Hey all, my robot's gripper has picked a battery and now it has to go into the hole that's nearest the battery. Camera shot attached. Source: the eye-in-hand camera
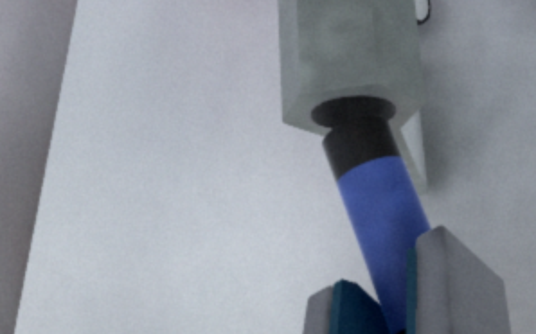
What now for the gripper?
Tilt the battery's tail end 15.7° left, pivoting on its leading end. Move the battery 3 mm away from the camera. Then guide it straight in.
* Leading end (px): (352, 125)
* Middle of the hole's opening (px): (353, 113)
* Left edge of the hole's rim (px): (310, 116)
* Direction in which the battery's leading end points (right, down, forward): [-0.38, -0.86, 0.33]
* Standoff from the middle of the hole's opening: 4 mm
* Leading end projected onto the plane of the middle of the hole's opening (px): (350, 108)
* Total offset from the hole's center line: 3 mm
